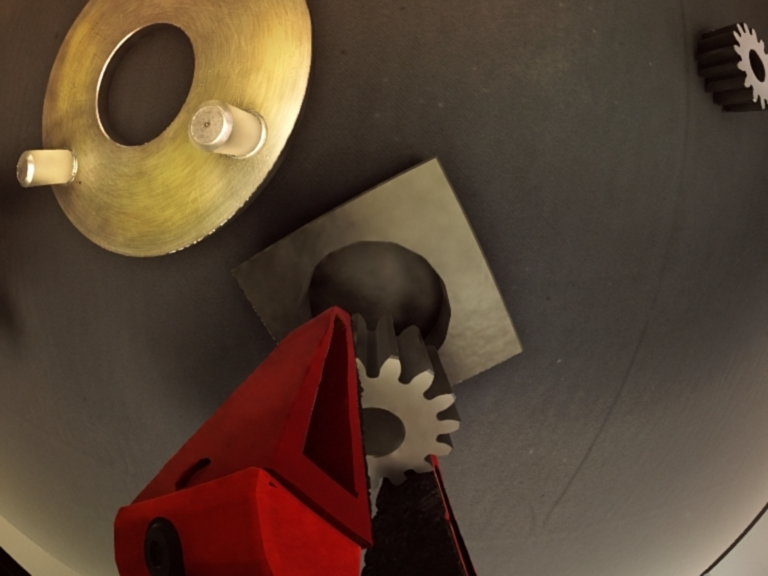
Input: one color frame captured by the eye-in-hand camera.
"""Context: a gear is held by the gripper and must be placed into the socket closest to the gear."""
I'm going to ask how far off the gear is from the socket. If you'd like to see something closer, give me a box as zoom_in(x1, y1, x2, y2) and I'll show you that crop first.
zoom_in(220, 130, 620, 530)
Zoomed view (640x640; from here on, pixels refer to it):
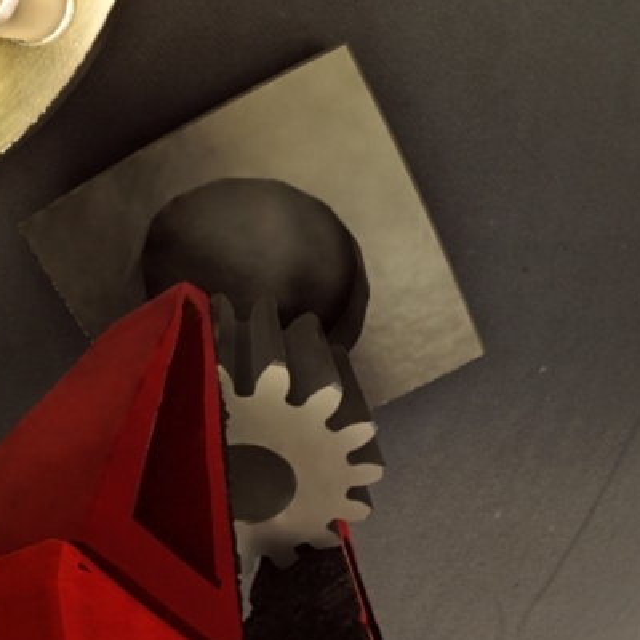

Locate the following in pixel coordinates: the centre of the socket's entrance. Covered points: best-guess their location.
(245,299)

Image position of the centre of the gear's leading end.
(240,397)

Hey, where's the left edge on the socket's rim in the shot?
(123,289)

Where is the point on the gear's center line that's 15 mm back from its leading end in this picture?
(241,444)

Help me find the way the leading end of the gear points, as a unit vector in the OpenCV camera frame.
[-0.04, -0.28, 0.96]

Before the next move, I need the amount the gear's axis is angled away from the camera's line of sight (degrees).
31

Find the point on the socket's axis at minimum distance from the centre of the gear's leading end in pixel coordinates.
(244,311)

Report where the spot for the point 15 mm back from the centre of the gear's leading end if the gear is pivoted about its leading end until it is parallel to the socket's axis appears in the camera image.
(237,446)

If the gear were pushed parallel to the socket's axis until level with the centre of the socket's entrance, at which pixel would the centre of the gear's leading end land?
(241,382)

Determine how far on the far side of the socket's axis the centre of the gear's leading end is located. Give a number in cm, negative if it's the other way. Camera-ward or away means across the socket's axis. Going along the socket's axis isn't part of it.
1.74

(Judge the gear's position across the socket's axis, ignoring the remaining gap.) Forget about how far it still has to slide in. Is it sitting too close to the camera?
No

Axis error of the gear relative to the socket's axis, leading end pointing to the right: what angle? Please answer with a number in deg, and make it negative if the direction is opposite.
-3
